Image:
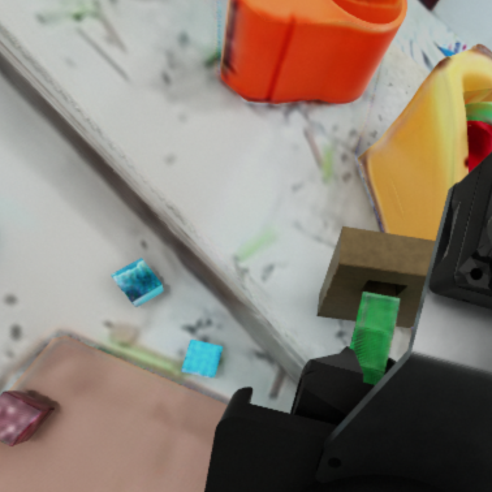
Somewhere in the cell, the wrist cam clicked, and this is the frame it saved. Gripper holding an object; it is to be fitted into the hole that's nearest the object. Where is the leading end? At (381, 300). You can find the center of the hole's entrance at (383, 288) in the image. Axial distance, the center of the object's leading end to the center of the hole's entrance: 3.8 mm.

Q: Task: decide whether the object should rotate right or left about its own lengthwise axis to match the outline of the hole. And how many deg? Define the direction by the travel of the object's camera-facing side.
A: Right, 16 degrees
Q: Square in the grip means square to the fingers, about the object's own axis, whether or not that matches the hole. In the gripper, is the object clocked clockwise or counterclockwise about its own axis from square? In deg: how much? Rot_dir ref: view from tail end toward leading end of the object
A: Counterclockwise, 16 degrees
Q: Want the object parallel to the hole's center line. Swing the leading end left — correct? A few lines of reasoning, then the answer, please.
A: Leading end at (381, 300)
30 mm back along its center line: (370, 351)
If it were straight, that would be at (377, 353)
The difference has a component of 7.8 px left
At about 1.86 px/mm, that's 7.8 / 1.86 = 4.2 mm
Its tail end leans asin(4.2 / 30) = 8° that way, so its leading end points right
Answer: Yes
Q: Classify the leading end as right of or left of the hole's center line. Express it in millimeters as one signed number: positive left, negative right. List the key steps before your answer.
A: Leading end at (381, 300), hole at (383, 288)
Gap along the axis ≈ 3.8 mm
Pushed straight in, it lands at (382, 293)
Its miss has a component of 0.5 px left
Scale that way ≈ 1.83 px/mm
Offset = 0.5 / 1.83 = 0.3 mm
Answer: 0.3
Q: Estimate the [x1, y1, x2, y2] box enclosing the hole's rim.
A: [359, 279, 408, 296]
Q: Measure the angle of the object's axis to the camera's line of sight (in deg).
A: 73 degrees
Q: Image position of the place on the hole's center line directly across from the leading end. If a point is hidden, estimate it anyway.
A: (382, 295)
